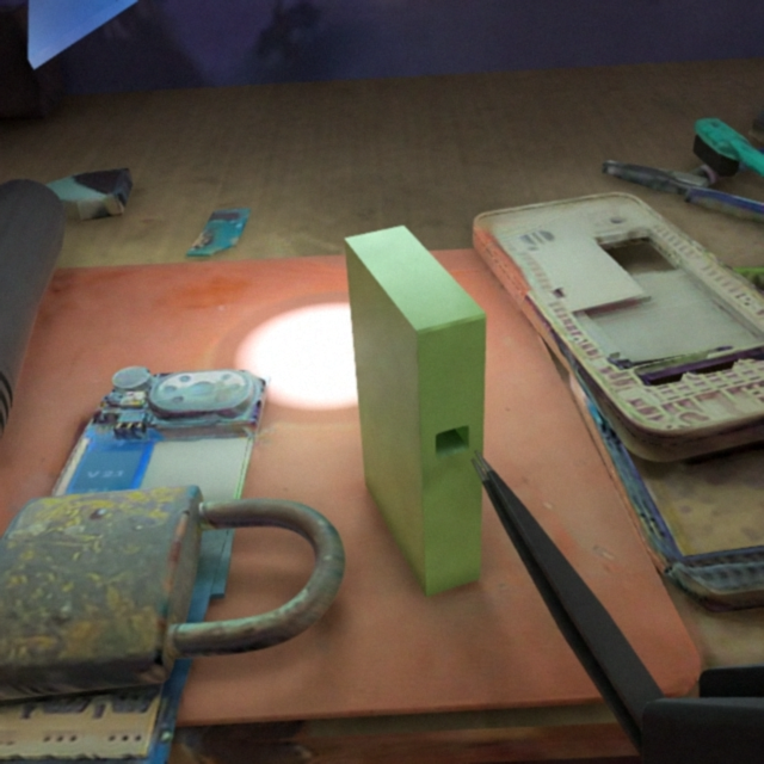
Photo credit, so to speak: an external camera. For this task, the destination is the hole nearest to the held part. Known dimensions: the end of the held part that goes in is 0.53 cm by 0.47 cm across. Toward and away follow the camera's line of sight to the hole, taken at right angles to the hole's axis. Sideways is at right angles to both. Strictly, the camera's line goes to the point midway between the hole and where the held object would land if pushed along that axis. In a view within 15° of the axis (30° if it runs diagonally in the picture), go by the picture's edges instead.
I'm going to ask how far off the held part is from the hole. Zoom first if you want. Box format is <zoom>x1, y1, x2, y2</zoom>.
<zoom>390, 370, 560, 540</zoom>
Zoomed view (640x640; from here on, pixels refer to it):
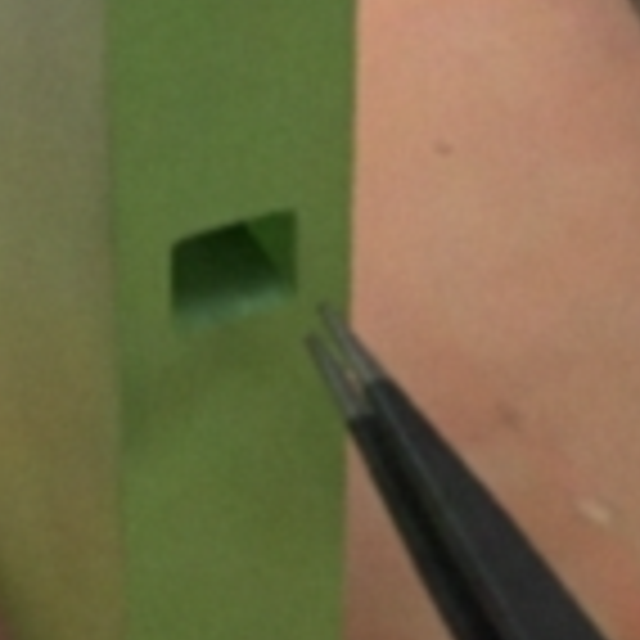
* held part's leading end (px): (315, 321)
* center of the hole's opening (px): (234, 271)
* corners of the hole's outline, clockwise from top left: (170, 241), (296, 205), (295, 300), (172, 337)
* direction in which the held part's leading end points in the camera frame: [-0.33, -0.56, 0.76]
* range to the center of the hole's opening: 17.2 cm
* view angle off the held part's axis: 48°
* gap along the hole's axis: 1 mm
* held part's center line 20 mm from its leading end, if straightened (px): (494, 568)
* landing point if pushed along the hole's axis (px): (304, 305)
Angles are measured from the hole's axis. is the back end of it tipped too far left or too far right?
left
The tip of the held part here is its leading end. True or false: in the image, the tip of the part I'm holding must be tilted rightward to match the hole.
False
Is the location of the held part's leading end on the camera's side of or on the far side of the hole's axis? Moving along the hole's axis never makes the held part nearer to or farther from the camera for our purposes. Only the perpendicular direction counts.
far side
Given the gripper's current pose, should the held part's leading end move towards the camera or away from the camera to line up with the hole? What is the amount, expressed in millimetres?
towards, 5 mm
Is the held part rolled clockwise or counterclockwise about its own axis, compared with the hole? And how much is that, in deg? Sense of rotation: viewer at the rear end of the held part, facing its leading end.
clockwise, 21°
